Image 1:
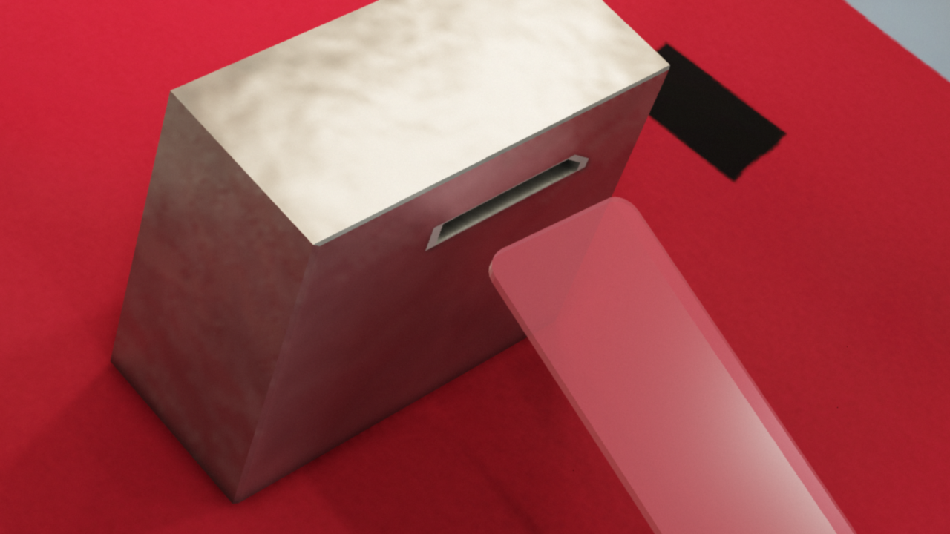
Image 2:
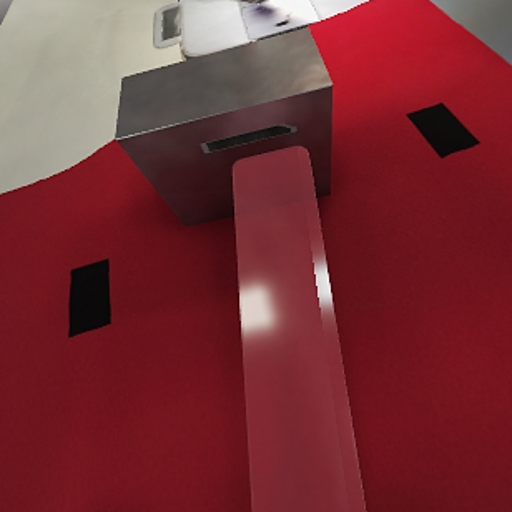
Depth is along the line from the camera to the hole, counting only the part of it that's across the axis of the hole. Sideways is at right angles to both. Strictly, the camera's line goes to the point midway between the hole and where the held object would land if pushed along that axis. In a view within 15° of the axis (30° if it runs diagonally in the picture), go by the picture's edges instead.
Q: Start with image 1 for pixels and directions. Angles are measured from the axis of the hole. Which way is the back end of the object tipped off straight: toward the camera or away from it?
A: The back end is tipped away from the camera.
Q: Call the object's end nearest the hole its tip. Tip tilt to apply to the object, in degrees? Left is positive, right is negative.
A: +11°
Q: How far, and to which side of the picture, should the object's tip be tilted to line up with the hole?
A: 11° to the left
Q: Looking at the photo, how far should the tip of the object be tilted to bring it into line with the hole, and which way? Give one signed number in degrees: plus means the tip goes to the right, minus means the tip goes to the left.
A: -11°
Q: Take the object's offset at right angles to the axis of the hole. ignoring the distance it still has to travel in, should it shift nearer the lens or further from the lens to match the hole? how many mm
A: nearer the lens, 8.7 mm
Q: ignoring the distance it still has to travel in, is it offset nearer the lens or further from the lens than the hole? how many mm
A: further from the lens, 8.7 mm
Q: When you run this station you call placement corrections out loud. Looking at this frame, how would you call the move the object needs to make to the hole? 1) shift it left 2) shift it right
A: 1
